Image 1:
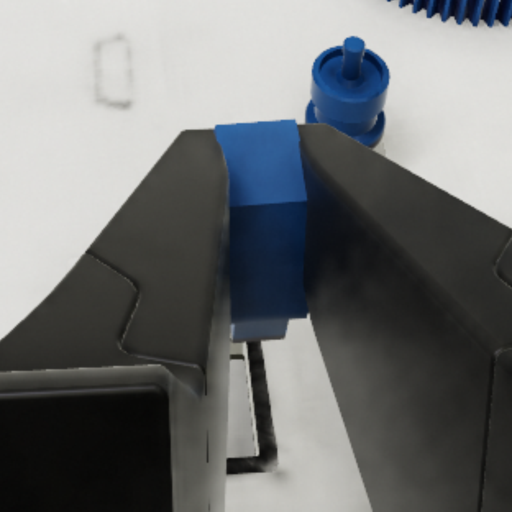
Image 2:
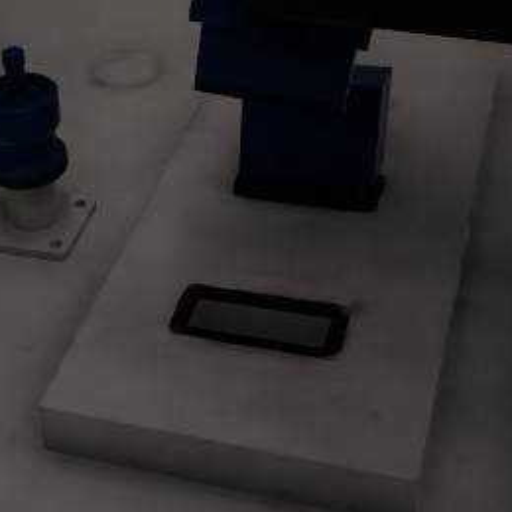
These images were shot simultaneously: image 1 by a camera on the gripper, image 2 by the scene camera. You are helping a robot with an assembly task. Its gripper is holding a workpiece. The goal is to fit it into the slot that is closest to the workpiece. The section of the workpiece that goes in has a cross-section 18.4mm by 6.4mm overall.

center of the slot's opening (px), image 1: (227, 390)
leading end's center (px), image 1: (248, 268)
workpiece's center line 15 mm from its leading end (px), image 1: (255, 212)
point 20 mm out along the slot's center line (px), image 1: (226, 325)
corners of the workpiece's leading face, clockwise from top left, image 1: (214, 203), (262, 199), (285, 339), (232, 343)
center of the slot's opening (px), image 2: (258, 320)
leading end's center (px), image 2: (270, 91)
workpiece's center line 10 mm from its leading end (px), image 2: (283, 18)
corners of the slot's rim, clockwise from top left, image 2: (198, 293), (333, 314), (323, 348), (184, 326)
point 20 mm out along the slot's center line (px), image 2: (261, 203)
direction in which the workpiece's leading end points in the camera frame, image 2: [-0.01, 0.78, 0.63]
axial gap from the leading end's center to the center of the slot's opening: 35 mm
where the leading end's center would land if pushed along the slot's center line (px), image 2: (265, 309)
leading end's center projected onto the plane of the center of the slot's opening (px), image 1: (245, 392)
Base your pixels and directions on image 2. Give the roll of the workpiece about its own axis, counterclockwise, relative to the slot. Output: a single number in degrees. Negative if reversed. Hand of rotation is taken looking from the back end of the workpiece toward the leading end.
2
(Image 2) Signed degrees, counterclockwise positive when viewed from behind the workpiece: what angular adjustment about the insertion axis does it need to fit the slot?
-2
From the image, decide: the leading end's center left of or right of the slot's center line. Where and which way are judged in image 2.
right
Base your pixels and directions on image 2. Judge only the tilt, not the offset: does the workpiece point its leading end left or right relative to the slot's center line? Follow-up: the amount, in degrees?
7° left
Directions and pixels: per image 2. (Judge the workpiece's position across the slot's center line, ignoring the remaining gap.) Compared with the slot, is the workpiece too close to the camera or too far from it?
Too far
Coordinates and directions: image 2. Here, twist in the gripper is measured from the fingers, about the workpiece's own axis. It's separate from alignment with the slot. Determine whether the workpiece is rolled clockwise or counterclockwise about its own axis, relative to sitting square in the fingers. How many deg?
2° counterclockwise
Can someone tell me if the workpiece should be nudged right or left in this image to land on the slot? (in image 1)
It should be nudged left.
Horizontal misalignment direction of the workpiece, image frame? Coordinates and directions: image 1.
right
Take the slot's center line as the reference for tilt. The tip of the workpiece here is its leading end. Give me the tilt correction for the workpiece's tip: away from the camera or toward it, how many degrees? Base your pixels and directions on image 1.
Toward the camera, 7°
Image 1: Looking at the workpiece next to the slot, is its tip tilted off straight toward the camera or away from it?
Its tip is tilted off away from the camera.
